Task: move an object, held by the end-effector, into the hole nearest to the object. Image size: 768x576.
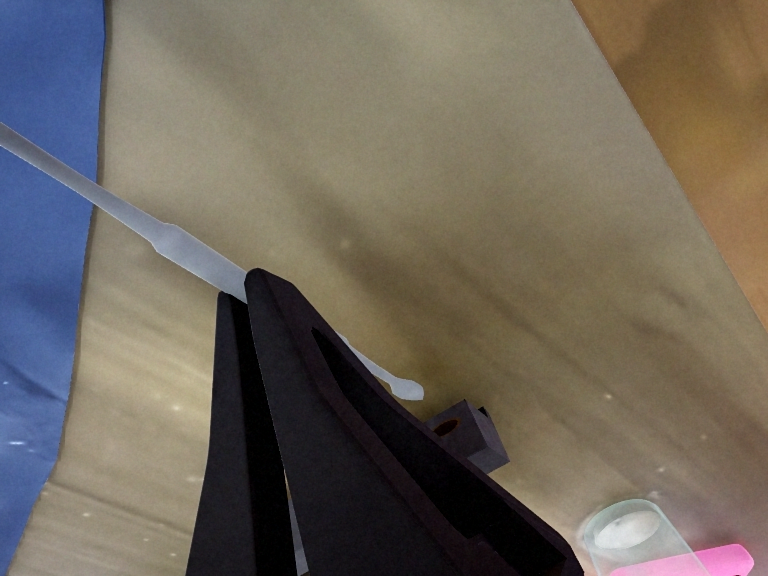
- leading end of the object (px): (422, 399)
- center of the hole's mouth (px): (444, 428)
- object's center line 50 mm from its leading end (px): (339, 346)
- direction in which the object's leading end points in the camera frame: [0.45, 0.41, 0.80]
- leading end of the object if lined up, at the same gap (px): (435, 422)
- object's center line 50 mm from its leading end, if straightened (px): (340, 342)
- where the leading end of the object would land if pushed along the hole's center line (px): (431, 405)
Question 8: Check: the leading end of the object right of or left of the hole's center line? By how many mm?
left, 4.0 mm
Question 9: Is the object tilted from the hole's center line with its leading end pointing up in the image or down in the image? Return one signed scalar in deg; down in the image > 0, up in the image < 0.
-1
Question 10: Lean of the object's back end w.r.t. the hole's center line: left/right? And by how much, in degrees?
0°
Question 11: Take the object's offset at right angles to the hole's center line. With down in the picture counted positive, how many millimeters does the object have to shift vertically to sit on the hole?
7.8 mm
